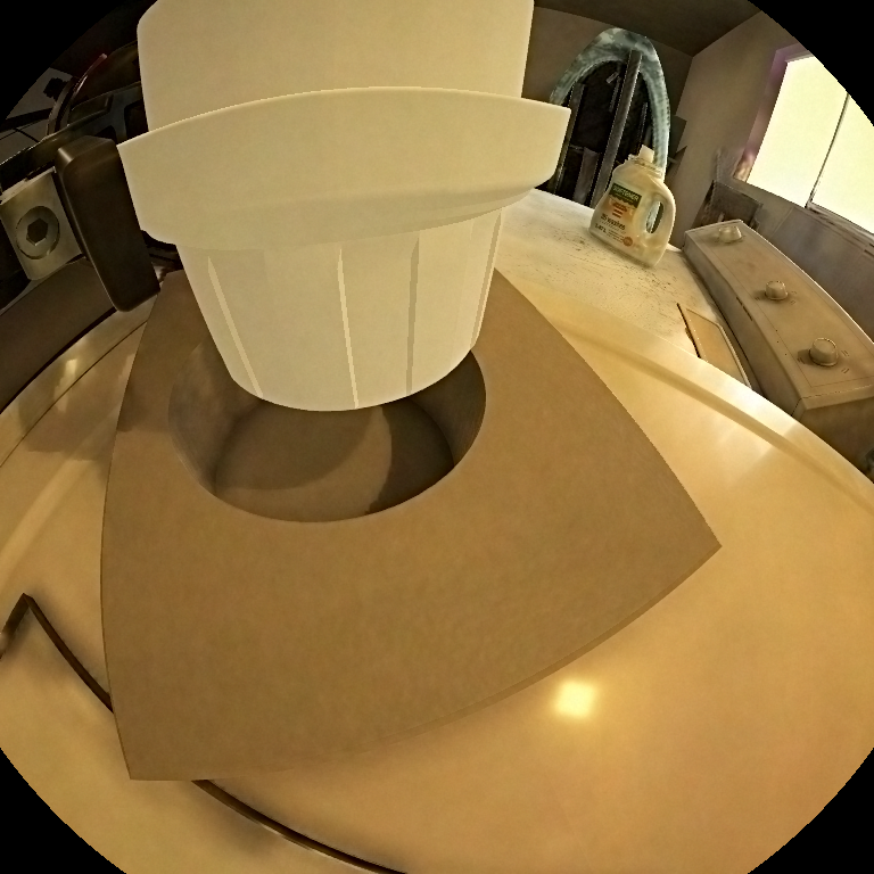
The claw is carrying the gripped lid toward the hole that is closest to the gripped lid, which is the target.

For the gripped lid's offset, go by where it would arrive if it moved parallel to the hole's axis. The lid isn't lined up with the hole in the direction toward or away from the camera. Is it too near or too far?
Too far
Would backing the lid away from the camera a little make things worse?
Yes
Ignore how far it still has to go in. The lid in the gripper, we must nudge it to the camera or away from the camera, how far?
To the camera, 12.4 mm.
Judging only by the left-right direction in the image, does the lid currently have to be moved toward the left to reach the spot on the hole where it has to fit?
Yes
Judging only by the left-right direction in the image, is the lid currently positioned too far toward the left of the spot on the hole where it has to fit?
No
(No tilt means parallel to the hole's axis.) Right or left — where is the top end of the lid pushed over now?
It is pushed over to the left.
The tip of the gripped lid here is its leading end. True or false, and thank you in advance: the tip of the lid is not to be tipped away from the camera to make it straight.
True
